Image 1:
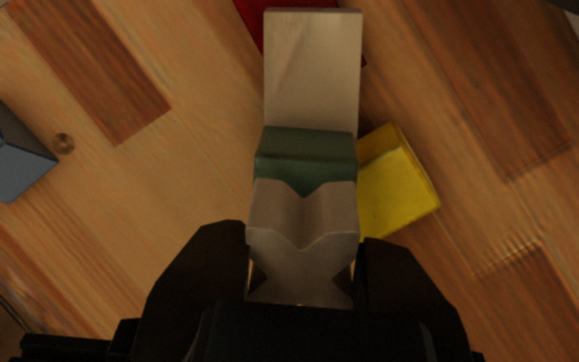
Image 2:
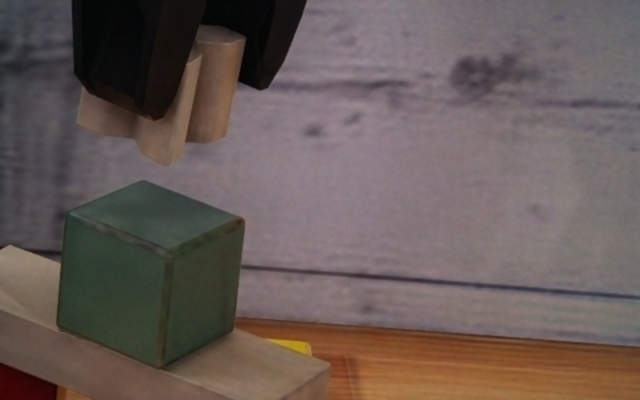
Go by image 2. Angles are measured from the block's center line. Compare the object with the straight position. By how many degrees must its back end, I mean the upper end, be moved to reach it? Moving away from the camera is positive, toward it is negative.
+4°

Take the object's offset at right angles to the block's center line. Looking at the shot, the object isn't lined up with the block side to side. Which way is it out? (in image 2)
Left

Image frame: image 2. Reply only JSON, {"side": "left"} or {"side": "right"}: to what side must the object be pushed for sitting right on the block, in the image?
{"side": "right"}

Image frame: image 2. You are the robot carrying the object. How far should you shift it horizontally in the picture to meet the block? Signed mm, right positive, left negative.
+3 mm

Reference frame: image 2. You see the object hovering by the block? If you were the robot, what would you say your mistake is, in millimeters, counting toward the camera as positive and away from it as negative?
-2 mm

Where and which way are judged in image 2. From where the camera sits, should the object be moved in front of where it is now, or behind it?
in front

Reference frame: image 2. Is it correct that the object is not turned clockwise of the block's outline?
Yes

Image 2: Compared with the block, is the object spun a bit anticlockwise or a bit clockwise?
anticlockwise

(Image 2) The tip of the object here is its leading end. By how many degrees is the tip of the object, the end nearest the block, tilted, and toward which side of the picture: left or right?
5° to the left

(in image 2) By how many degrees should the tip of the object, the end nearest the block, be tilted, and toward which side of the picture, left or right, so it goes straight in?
5° to the right
